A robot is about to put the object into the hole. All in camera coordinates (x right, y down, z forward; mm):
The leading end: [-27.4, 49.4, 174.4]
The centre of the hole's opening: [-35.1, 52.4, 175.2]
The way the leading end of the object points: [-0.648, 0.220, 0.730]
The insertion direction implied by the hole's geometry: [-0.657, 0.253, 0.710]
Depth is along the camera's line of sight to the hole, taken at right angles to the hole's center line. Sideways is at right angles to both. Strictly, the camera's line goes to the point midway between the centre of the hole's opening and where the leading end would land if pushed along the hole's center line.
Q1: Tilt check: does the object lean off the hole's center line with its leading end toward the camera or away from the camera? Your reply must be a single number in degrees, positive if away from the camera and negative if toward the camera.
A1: 1
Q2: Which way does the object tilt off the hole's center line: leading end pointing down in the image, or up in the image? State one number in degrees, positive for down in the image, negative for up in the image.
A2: -2
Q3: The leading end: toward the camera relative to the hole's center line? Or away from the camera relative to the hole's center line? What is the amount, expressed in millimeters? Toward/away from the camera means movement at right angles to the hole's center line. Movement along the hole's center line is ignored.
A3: Away, 5 mm
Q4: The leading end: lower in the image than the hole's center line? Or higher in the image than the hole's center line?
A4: Higher
